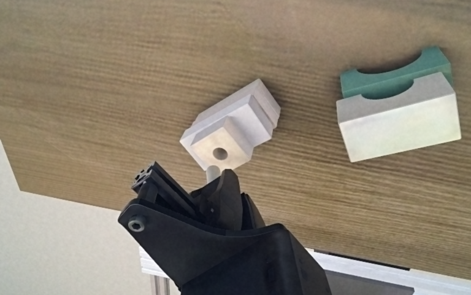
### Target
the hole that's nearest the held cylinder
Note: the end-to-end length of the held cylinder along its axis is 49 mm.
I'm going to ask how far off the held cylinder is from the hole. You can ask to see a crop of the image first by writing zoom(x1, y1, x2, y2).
zoom(170, 120, 270, 220)
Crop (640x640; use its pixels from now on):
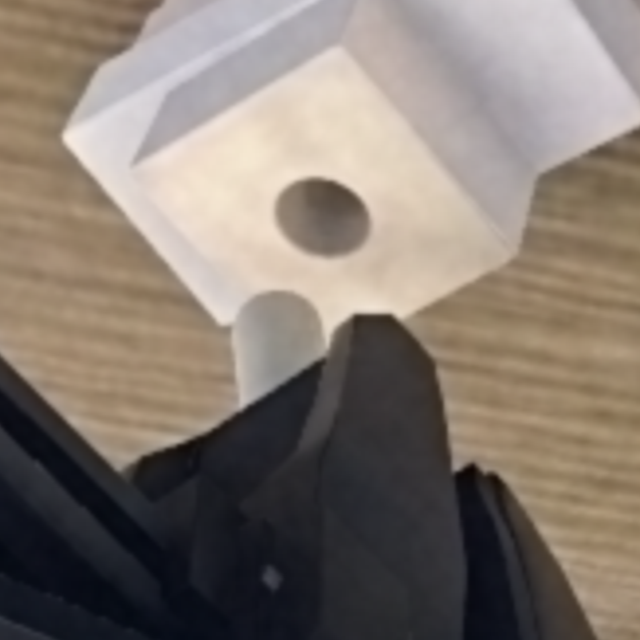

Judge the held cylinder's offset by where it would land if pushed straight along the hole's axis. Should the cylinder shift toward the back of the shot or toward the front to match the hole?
Toward the front

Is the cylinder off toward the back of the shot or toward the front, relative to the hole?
Toward the back

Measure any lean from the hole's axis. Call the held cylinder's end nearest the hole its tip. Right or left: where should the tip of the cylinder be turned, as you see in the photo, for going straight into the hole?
right

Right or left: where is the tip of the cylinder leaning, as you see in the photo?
left

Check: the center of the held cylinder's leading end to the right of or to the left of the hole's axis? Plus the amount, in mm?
Left, 0.3 mm

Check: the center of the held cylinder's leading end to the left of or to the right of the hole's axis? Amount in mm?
Left, 0.3 mm

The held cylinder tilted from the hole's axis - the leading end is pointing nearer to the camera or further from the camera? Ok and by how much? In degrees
Further, 18°

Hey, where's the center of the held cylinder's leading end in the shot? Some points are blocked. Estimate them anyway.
[277, 330]

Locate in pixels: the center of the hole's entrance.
[322, 219]

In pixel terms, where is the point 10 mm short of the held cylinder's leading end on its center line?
[285, 378]

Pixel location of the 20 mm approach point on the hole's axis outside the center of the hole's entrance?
[276, 342]

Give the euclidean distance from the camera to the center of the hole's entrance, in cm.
23.4 cm

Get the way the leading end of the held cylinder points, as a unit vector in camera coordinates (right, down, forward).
[-0.13, -0.38, 0.91]

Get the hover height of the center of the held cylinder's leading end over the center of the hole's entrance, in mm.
16.0 mm

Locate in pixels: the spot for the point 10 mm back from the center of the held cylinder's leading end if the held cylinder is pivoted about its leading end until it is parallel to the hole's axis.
[252, 397]

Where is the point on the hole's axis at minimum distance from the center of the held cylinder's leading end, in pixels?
[285, 316]

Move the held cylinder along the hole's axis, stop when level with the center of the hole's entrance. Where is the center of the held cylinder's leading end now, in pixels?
[313, 233]
